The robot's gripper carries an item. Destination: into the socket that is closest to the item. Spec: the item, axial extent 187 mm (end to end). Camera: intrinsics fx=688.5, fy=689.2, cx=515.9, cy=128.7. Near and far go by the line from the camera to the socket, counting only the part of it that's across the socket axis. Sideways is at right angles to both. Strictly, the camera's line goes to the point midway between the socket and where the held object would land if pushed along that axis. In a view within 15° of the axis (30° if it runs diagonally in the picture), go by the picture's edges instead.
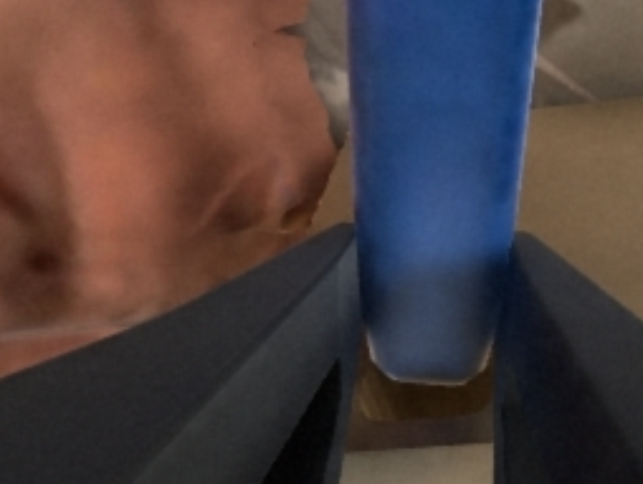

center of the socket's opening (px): (430, 378)
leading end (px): (429, 366)
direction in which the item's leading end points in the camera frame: [-0.11, 0.75, 0.65]
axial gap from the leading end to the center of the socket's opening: 3 mm
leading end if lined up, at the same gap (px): (425, 366)
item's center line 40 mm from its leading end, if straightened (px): (335, 99)
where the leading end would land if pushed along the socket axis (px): (434, 379)

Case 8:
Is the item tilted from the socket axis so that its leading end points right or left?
left

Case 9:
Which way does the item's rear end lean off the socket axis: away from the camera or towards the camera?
towards
